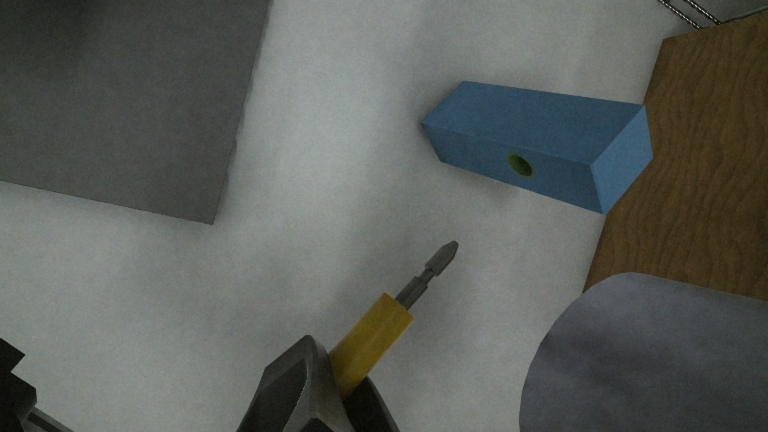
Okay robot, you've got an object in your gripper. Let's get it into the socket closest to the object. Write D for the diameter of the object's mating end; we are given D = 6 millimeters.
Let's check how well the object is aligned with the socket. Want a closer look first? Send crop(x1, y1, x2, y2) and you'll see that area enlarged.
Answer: crop(380, 120, 600, 340)
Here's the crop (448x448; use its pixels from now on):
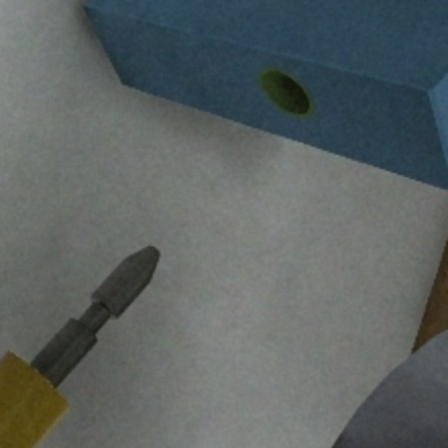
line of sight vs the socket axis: 60°
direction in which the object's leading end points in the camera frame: [0.67, -0.71, 0.21]
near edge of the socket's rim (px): (295, 82)
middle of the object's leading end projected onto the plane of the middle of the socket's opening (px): (290, 104)
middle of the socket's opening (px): (285, 93)
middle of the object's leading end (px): (155, 249)
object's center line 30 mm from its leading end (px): (37, 381)
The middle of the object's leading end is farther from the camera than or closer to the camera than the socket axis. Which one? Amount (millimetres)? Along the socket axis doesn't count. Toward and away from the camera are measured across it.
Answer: farther, 1.9 mm
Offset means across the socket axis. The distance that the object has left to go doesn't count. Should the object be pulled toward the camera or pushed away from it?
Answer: pulled
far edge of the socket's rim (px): (276, 103)
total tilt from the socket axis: 4°
